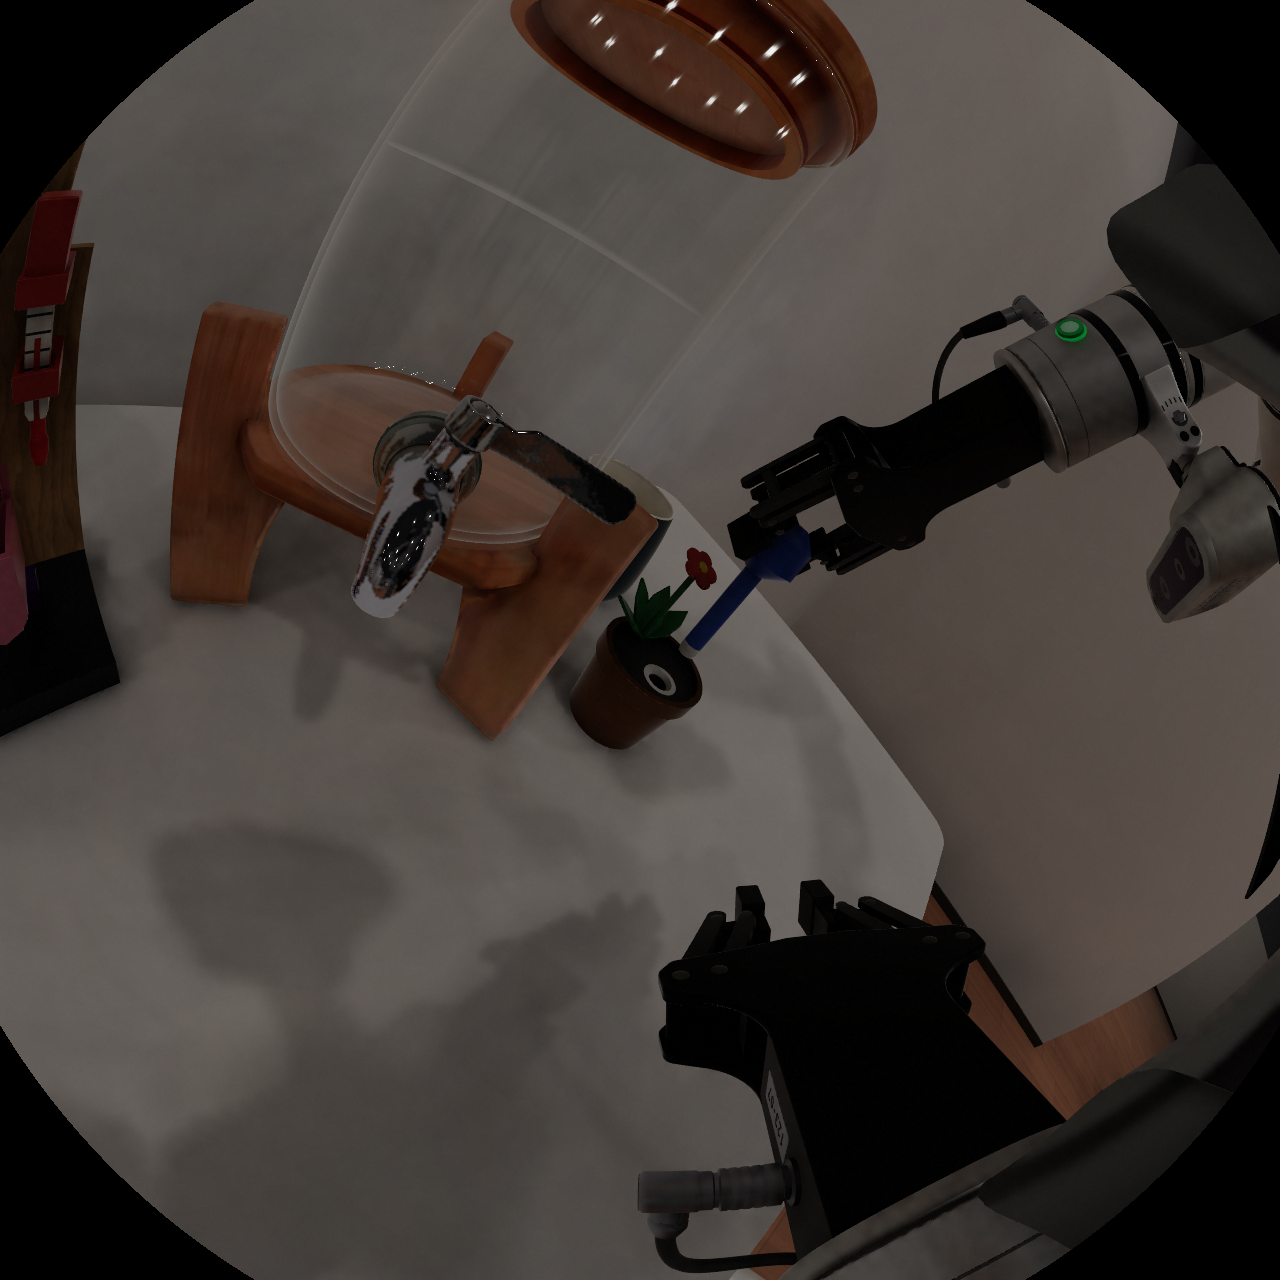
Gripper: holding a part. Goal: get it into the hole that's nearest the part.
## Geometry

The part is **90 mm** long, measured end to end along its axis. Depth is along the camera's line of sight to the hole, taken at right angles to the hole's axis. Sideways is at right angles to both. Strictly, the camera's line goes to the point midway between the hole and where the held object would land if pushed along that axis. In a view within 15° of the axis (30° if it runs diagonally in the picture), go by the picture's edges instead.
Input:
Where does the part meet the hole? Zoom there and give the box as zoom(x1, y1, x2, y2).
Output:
zoom(630, 580, 740, 690)
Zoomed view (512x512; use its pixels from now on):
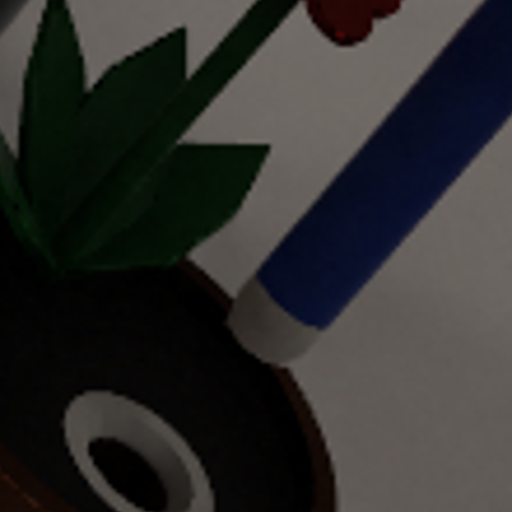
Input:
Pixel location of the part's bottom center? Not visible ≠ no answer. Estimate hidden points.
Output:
[256, 340]
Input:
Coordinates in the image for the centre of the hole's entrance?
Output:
[139, 463]
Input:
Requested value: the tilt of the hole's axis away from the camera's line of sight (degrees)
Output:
57.7°
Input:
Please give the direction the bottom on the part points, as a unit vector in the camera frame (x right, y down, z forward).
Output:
[-0.57, 0.71, 0.41]
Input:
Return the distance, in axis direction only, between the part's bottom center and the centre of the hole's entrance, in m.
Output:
0.0230 m
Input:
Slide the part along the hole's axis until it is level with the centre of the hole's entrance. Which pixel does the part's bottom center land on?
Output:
[138, 462]
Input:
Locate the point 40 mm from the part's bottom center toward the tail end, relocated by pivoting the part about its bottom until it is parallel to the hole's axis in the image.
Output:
[481, 103]
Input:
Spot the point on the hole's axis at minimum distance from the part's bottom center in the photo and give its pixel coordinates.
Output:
[257, 341]
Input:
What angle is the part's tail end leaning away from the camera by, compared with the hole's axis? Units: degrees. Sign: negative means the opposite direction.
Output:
6.1
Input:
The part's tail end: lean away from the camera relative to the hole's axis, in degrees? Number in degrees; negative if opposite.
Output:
6.1
